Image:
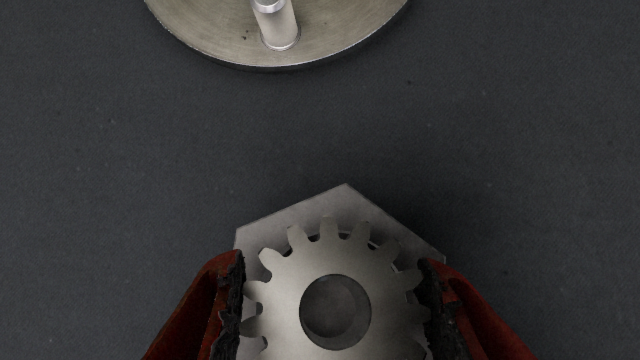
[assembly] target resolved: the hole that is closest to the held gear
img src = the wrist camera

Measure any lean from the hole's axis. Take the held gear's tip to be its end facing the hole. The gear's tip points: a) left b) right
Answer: a
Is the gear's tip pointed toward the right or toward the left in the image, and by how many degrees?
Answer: Toward the left, 7°
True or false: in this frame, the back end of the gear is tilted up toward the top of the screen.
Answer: True
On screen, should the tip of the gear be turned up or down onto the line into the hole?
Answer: up
